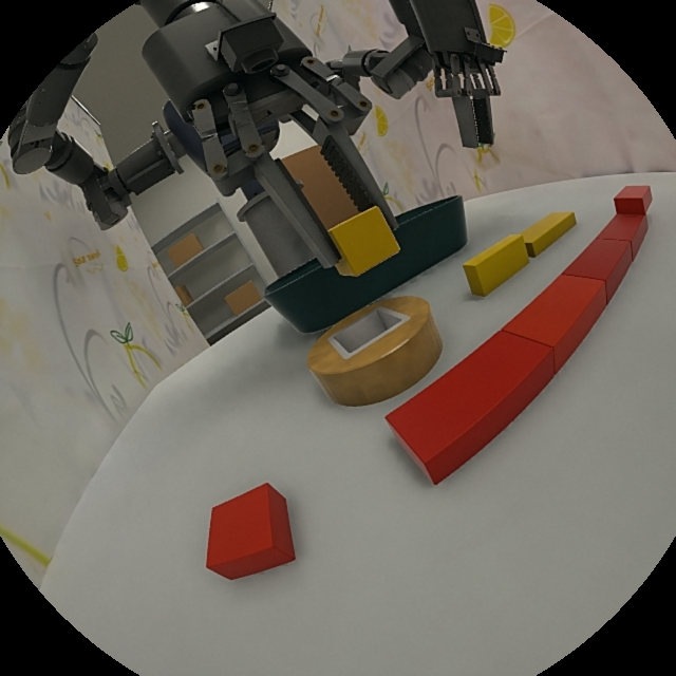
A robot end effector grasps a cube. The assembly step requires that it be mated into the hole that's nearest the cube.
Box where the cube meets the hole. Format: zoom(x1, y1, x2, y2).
zoom(280, 200, 500, 420)
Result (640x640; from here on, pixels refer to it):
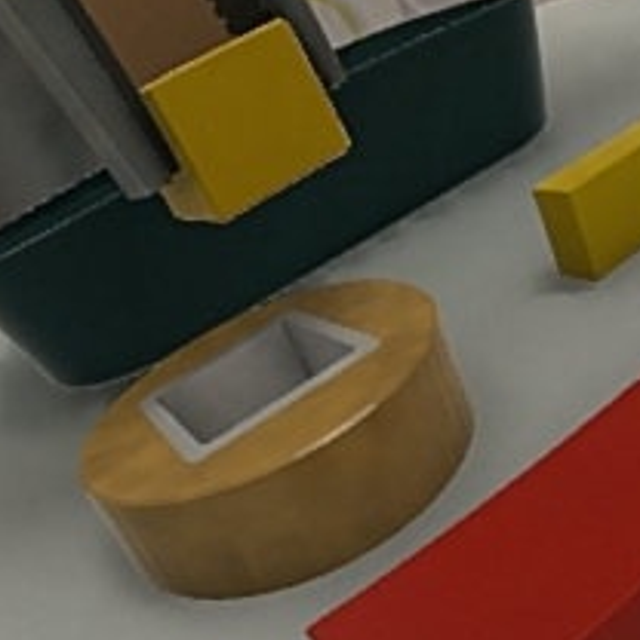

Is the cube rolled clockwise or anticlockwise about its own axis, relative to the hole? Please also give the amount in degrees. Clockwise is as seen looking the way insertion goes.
0.3 degrees clockwise

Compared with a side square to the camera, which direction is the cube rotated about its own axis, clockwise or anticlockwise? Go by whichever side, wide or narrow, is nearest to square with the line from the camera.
Anticlockwise

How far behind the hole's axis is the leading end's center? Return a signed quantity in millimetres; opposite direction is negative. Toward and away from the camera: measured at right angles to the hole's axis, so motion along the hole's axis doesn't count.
+13.9

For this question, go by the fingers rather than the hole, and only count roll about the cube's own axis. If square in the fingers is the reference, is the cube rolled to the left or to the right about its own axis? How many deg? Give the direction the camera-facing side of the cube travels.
0.3 degrees left
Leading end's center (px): (260, 186)
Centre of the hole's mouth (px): (248, 375)
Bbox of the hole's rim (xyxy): [154, 319, 358, 447]
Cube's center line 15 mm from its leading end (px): (223, 117)
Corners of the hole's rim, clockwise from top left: (154, 398), (284, 319), (358, 348), (202, 447)
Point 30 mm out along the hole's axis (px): (173, 233)
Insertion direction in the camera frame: [0.46, 0.82, 0.34]
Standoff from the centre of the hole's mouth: 28.3 mm
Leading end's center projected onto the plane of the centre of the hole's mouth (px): (321, 311)
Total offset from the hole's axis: 22.8 mm
